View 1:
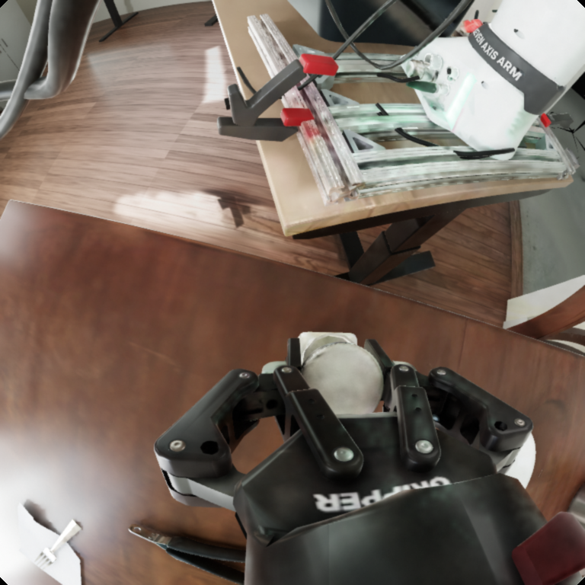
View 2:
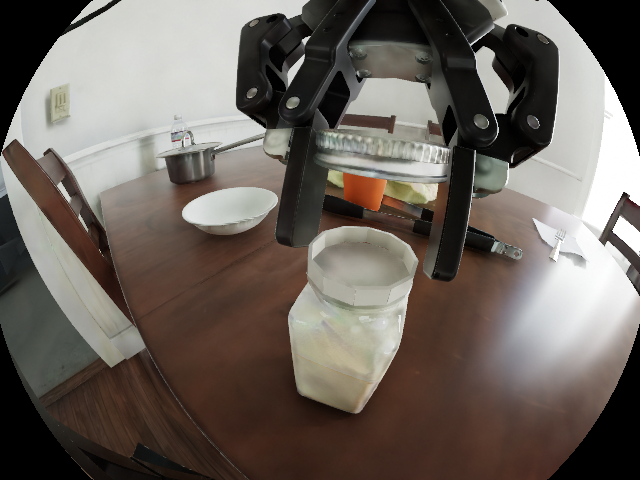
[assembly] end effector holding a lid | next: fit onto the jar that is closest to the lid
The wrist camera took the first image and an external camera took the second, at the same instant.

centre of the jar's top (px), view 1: [332, 363]
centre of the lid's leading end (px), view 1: [339, 384]
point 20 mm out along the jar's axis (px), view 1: [338, 365]
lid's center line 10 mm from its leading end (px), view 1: [343, 386]
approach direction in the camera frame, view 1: [-0.02, 0.21, 0.98]
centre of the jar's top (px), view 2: [363, 251]
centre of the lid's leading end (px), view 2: [381, 164]
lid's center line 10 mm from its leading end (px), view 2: [384, 134]
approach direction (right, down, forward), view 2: [-0.03, 0.86, 0.51]
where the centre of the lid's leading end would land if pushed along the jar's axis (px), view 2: [371, 239]
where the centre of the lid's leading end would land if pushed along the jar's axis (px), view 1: [331, 379]

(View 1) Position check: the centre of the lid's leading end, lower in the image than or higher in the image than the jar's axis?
lower

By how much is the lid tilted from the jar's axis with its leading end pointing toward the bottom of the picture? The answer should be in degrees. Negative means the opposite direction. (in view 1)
-0.7

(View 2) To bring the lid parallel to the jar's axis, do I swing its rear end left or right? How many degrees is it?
0.6 degrees left
